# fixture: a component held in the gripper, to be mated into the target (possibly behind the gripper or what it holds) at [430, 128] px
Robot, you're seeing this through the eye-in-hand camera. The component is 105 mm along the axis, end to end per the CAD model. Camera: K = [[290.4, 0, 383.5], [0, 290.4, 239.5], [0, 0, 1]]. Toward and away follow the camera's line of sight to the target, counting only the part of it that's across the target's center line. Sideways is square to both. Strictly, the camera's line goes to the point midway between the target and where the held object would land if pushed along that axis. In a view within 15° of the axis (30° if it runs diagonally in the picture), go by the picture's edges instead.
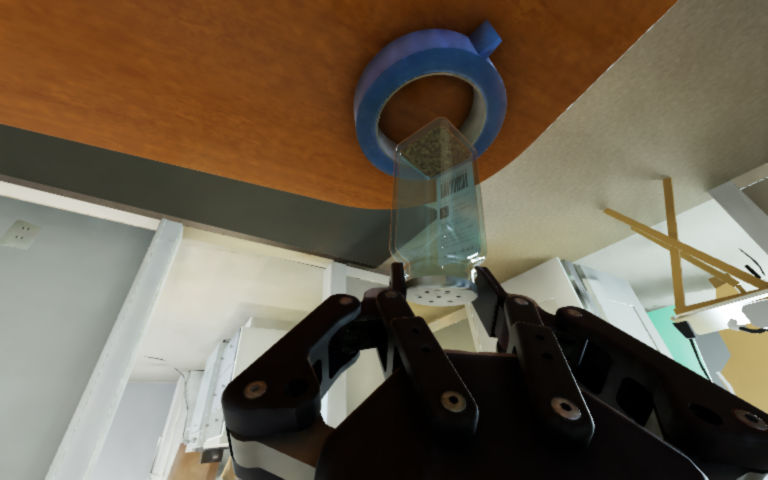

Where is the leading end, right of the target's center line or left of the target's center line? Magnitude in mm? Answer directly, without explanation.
0 mm
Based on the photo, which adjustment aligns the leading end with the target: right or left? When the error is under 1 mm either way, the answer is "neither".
neither
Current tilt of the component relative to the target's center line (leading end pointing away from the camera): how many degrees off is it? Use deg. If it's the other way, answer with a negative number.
-3.8
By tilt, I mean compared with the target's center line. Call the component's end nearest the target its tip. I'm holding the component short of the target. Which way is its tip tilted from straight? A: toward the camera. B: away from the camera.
A
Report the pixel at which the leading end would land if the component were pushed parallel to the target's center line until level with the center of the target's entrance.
(430, 128)
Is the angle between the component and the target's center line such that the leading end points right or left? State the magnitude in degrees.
right, 10.2°
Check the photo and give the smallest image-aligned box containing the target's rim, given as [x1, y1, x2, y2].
[377, 74, 484, 167]
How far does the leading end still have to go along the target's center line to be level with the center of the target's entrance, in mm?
22 mm
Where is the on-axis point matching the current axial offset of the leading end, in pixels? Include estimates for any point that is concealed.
(435, 147)
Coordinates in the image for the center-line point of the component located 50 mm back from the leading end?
(436, 208)
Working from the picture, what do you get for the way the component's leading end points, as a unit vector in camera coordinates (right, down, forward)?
[0.06, -0.89, 0.45]
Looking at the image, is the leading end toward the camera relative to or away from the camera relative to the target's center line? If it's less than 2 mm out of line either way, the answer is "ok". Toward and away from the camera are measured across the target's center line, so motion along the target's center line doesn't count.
ok
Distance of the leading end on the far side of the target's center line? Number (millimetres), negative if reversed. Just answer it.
+1
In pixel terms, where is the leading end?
(435, 148)
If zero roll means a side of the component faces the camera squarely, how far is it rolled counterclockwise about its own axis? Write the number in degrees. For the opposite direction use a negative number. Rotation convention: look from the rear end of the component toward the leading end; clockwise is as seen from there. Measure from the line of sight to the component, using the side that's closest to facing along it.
+35.5
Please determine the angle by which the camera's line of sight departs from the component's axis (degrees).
45.5°
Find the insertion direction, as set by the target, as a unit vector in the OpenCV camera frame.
[-0.08, -0.83, 0.56]
